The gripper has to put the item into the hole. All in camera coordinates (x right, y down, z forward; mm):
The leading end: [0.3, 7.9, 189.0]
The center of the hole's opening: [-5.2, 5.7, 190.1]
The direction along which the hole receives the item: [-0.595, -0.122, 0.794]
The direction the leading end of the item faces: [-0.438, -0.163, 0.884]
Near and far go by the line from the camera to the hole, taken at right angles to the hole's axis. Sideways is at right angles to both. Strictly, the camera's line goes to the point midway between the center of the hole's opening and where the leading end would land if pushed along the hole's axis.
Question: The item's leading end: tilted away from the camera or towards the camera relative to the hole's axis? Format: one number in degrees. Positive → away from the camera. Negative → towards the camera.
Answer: 10
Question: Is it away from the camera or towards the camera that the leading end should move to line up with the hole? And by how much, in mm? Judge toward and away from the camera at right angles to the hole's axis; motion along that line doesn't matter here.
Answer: 4 mm towards
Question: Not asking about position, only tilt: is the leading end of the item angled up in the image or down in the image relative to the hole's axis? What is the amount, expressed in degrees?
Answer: 5° up
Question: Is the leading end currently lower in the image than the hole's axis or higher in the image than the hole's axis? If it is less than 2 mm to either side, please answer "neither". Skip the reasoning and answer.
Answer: neither
